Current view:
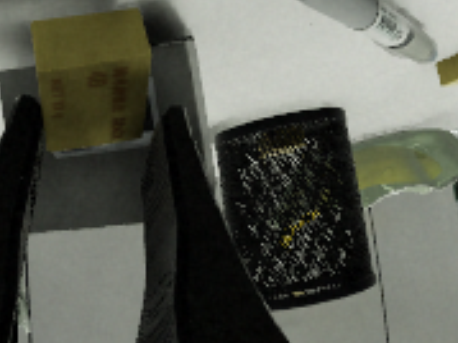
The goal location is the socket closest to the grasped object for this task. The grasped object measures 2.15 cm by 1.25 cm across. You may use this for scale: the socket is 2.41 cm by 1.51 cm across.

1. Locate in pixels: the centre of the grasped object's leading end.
(91, 123)
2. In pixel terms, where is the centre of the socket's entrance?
(102, 117)
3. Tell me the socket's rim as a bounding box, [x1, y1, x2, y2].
[49, 79, 156, 153]
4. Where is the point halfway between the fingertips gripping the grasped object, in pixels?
(92, 129)
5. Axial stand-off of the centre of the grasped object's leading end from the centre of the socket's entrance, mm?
Can't tell exactly when looking along the axis: roughly 6 to 23 mm. A look from the side would settle it.
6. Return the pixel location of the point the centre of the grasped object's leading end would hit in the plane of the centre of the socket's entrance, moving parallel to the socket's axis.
(100, 118)
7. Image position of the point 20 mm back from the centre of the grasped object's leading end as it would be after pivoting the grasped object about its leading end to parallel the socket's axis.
(69, 137)
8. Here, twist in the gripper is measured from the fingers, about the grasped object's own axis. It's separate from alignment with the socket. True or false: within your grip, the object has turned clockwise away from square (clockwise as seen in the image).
False
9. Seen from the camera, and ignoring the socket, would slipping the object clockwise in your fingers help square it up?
Yes
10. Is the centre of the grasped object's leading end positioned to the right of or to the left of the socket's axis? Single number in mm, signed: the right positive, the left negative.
-1
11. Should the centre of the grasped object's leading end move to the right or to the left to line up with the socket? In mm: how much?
right, 1 mm
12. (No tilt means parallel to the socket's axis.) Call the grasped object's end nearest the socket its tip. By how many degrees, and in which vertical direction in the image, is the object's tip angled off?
37° down
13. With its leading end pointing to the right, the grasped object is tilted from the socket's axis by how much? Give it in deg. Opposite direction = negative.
-9
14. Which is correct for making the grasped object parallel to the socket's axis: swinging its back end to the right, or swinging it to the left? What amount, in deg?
left, 9°
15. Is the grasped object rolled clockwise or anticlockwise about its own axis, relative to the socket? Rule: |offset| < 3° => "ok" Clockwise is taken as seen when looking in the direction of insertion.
anticlockwise
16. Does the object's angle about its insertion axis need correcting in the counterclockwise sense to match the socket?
No.
